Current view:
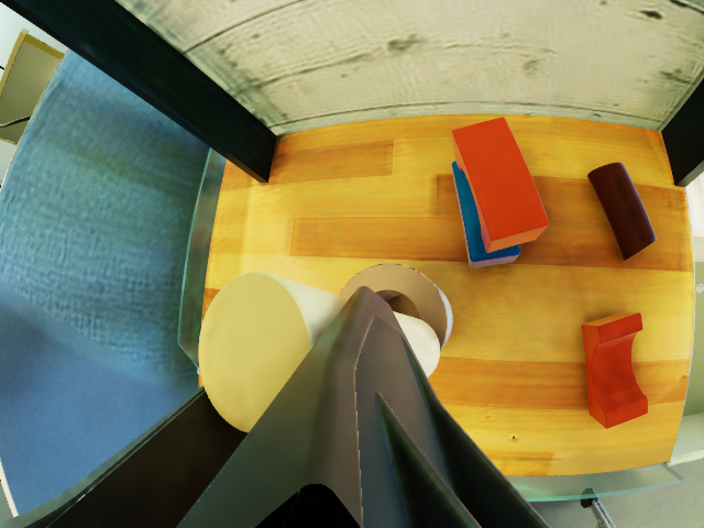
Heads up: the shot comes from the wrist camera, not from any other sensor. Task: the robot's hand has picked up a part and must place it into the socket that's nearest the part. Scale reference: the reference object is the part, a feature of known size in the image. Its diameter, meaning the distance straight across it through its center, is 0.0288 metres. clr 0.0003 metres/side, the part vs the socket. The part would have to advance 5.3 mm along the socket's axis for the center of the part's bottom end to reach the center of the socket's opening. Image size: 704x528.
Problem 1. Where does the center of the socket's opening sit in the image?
x=386, y=323

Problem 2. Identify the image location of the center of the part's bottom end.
x=406, y=351

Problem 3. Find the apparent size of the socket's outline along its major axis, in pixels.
66

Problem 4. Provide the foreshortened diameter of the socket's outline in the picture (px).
64

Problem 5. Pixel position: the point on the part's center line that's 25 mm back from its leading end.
x=384, y=352

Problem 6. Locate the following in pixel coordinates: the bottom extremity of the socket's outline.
x=386, y=356

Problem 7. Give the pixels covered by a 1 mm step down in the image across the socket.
2.3

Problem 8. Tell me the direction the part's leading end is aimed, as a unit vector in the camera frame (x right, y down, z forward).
[0.46, 0.24, 0.85]

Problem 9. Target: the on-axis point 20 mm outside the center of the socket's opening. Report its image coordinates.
x=374, y=324

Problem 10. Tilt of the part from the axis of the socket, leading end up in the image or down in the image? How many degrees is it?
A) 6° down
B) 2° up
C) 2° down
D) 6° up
A

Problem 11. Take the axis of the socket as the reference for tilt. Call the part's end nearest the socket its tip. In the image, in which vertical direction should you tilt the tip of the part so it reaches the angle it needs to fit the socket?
Up

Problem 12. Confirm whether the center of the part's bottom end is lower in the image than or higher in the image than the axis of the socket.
lower

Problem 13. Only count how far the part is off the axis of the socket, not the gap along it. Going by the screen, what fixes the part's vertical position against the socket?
Bring it higher

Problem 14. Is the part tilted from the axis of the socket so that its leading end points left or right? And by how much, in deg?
8° right

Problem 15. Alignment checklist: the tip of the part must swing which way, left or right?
left
